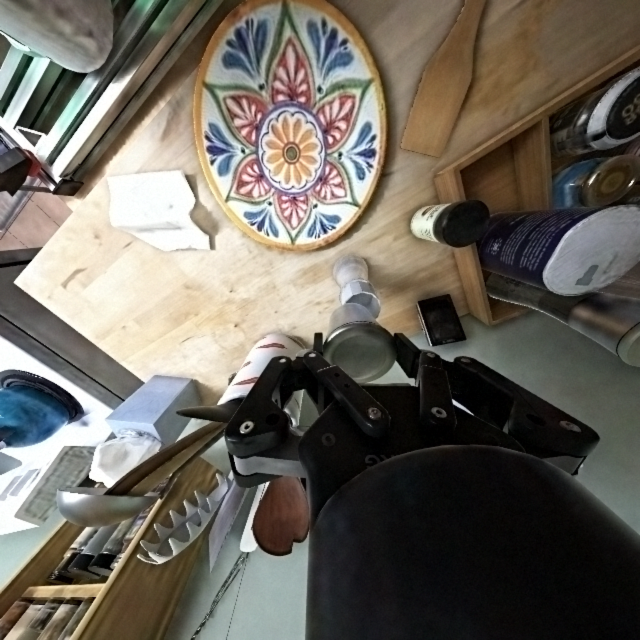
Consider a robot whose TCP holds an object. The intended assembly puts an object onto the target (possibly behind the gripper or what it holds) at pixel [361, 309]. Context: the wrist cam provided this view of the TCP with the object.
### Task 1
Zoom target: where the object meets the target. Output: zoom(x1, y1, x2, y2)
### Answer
zoom(300, 280, 400, 380)
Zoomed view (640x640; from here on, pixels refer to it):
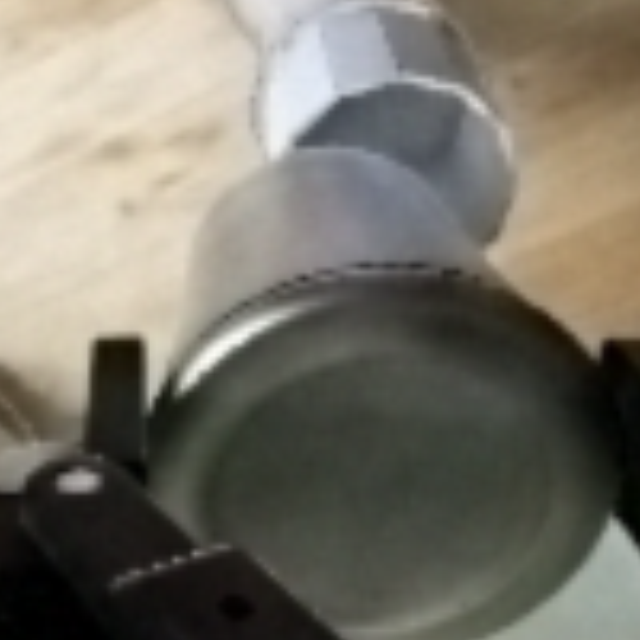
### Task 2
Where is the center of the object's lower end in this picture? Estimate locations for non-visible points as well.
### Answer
[320, 269]
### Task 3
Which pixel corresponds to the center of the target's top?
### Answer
[395, 188]
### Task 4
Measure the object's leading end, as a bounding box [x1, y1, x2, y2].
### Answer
[186, 145, 456, 380]
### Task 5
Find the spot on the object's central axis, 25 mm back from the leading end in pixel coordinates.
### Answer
[340, 345]
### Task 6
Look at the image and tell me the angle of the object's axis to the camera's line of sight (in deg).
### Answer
30
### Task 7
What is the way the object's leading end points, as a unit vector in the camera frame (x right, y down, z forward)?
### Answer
[0.02, -0.48, 0.88]
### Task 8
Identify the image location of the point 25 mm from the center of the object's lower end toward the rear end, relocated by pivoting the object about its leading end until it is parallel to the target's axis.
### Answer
[333, 344]
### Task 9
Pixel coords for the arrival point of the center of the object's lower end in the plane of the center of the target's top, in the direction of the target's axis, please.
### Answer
[318, 257]
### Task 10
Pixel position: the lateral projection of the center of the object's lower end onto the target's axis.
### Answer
[398, 199]
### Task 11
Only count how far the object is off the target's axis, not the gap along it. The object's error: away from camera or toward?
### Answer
Away from the camera.
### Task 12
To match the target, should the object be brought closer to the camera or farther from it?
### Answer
Closer
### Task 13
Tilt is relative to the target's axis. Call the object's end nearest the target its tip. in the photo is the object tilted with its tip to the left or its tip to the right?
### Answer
left
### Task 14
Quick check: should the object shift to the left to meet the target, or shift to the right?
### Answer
It should shift to the right.
